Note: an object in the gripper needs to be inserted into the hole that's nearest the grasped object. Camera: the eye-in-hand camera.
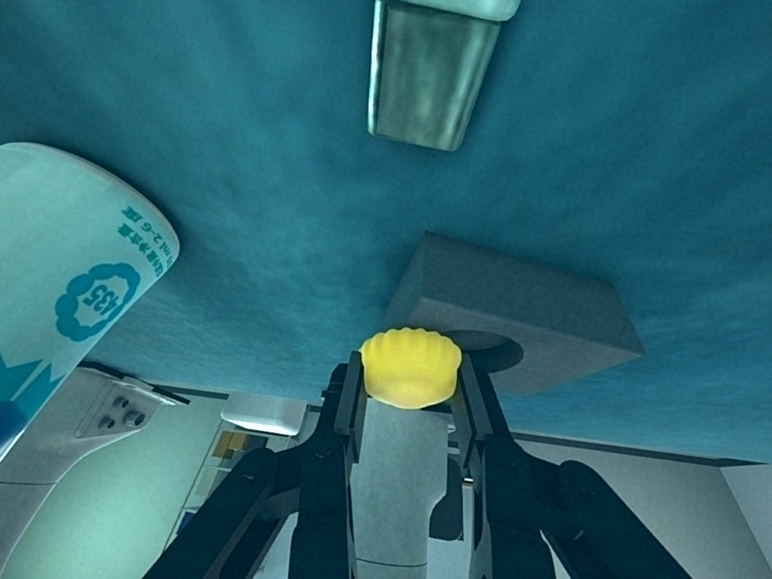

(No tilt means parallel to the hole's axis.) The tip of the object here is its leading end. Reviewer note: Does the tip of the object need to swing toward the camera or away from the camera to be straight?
The tip needs to swing 4.8° toward the camera.
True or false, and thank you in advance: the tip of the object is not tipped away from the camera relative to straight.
False
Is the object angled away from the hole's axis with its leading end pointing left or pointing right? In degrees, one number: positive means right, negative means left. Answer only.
-5.5
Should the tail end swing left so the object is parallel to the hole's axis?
yes
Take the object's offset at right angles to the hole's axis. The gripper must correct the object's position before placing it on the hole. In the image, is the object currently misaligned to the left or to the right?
To the left
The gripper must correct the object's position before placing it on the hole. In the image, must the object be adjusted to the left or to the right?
To the right
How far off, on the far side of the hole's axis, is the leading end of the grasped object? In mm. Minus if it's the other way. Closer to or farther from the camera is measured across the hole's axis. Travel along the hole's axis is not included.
-5.0
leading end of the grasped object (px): [408, 352]
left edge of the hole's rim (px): [412, 352]
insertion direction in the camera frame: [0.13, -0.80, 0.59]
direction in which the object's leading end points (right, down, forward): [0.05, -0.74, 0.67]
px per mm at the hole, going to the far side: 0.9
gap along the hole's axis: 2.7 mm
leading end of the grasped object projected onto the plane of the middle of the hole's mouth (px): [409, 347]
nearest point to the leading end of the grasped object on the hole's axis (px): [465, 361]
